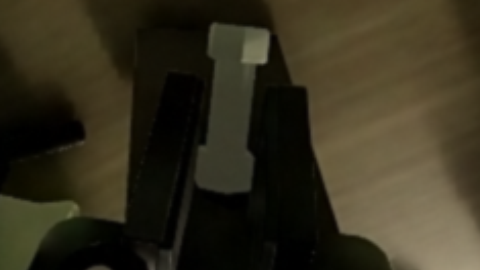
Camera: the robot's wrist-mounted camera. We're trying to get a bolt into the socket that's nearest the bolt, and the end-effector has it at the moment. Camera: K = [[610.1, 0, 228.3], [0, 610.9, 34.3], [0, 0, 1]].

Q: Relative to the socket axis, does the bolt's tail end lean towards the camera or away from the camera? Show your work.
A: If it were straight, the bolt would be seen about 46° from end-on
It's seen about 75° from end-on
Its tail end leans 75 - 46 = 29° away from the camera, so its leading end points towards the camera
=> Away
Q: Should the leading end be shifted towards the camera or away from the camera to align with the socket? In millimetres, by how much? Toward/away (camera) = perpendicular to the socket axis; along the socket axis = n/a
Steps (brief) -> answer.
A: Leading end at (221, 185), socket at (229, 185)
Gap along the axis ≈ 3.3 mm
Pushed straight in, it lands at (219, 198)
Its miss has a component of 13.7 px towards the camera
Scale that way ≈ 3.8 px/mm
Offset = 13.7 / 3.8 = 3.6 mm
=> Away, 3.6 mm
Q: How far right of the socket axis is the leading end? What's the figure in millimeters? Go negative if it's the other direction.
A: -1.4
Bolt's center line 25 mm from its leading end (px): (237, 51)
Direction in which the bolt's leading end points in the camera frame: [-0.11, 0.99, 0.01]
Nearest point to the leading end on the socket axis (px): (231, 173)
